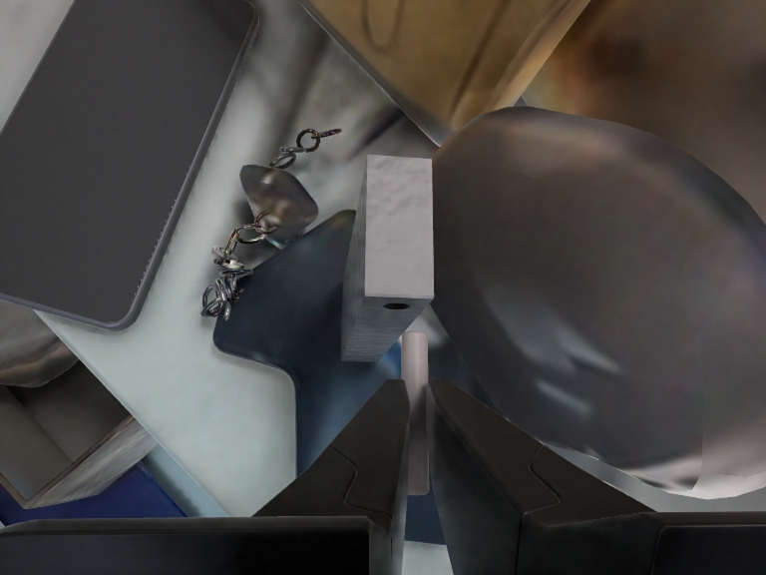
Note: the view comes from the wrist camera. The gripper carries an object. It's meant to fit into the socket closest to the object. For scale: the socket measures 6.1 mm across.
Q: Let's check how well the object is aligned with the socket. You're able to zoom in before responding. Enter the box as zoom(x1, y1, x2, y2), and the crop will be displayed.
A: zoom(280, 210, 520, 450)
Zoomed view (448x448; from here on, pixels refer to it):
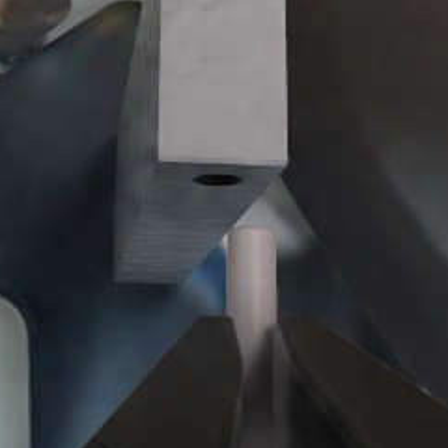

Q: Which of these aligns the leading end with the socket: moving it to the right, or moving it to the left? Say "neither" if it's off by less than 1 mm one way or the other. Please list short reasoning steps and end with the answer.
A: Leading end at [251, 227], socket at [218, 180]
Gap along the axis ≈ 6.2 mm
Pushed straight in, it lands at [251, 175]
Its miss has a component of 33.0 px to the right
Scale that way ≈ 8.53 px/mm
Offset = 33.0 / 8.53 = 3.9 mm
Answer: Left
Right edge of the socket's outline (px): [244, 180]
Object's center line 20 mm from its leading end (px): [252, 407]
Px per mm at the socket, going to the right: 8.4
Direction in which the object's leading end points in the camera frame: [0.01, -0.98, 0.19]
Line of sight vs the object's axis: 84 degrees
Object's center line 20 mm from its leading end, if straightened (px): [252, 407]
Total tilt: 4 degrees
